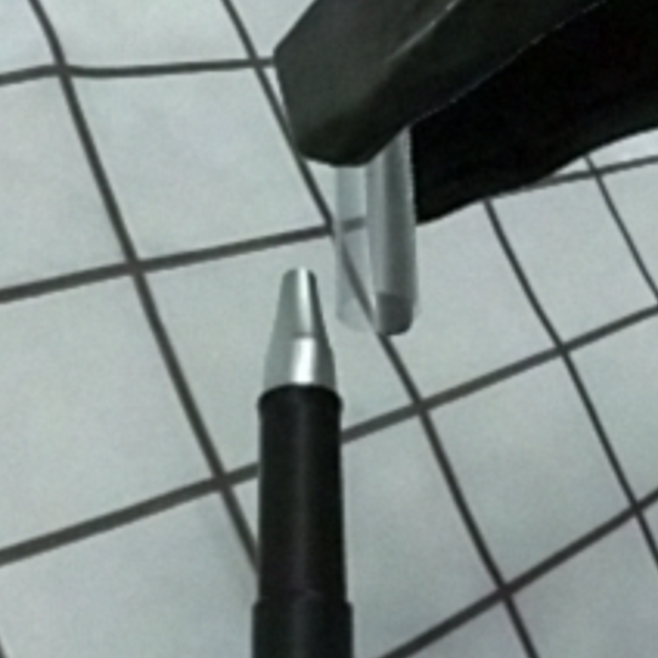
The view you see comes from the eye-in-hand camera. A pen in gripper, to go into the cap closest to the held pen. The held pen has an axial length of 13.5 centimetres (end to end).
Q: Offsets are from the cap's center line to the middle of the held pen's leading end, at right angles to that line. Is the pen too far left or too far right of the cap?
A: left

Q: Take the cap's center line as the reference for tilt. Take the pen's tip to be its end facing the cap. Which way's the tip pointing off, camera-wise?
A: Away from the camera.

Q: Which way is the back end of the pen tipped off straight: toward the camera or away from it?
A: The back end is tipped toward the camera.

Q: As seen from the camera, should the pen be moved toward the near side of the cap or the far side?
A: far

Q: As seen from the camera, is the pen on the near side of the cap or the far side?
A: near

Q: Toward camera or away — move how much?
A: 10 mm away from the camera.
